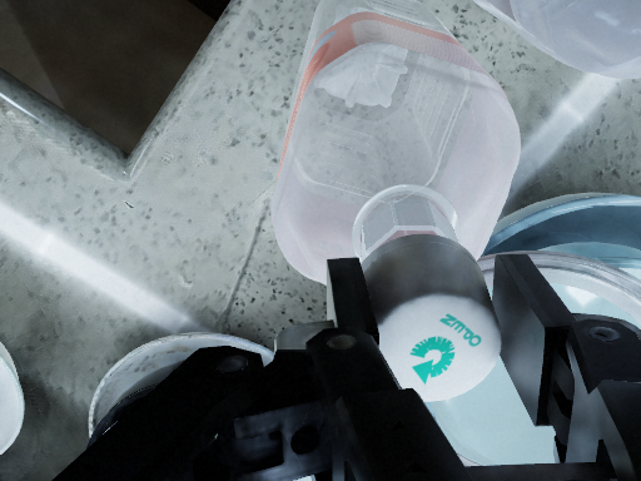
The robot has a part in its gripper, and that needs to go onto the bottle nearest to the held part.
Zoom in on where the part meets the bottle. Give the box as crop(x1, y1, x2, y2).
crop(270, 170, 530, 430)
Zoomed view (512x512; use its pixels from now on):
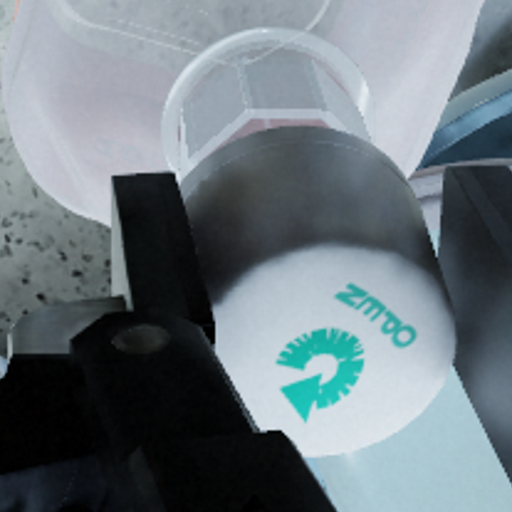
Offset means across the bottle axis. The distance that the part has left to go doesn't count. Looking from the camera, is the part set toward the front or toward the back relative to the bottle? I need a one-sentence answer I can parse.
It is set toward the front.
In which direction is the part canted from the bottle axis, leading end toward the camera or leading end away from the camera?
toward
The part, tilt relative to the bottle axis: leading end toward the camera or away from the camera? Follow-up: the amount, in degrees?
toward, 5°
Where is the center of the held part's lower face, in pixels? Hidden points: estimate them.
(288, 241)
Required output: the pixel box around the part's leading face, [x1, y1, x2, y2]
[157, 124, 420, 347]
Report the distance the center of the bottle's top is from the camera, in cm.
20.4 cm
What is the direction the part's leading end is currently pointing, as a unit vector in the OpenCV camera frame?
[-0.04, -0.48, 0.87]
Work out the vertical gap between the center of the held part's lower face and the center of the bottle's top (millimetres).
20 mm
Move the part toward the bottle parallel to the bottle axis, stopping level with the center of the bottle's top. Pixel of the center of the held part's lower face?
(272, 169)
